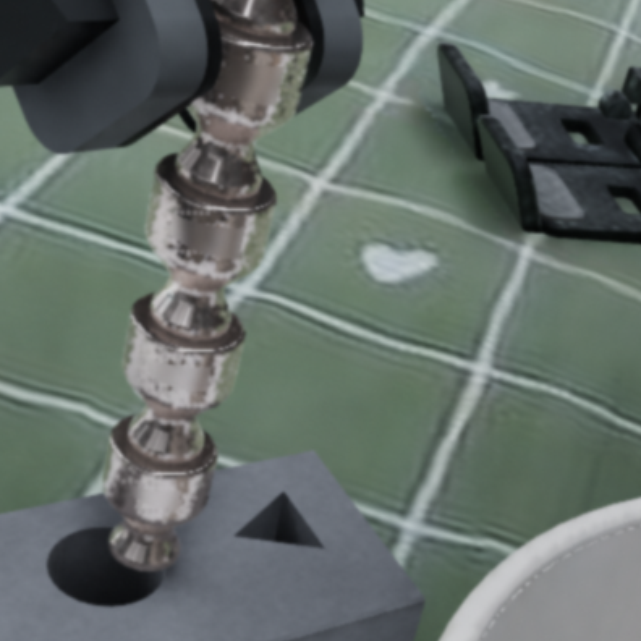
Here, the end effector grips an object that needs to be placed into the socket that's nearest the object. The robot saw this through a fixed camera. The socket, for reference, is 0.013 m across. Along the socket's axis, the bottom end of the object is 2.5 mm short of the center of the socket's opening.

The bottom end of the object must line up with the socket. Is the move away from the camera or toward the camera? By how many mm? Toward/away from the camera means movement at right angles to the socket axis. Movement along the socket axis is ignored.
Toward, 0.5 mm

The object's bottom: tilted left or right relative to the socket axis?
Left

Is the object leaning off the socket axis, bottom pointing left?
Yes

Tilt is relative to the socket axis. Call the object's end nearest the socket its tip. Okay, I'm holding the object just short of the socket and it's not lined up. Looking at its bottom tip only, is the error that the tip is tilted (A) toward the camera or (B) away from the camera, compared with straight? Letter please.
A

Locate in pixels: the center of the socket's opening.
(107, 565)

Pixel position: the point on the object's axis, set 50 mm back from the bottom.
(222, 154)

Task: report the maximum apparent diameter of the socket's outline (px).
119 px

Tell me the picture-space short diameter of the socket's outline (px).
79 px

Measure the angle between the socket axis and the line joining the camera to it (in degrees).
45°

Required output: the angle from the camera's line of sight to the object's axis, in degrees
50°

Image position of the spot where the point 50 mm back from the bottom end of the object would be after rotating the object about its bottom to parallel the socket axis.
(179, 161)

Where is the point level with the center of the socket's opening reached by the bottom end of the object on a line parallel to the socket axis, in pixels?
(142, 565)
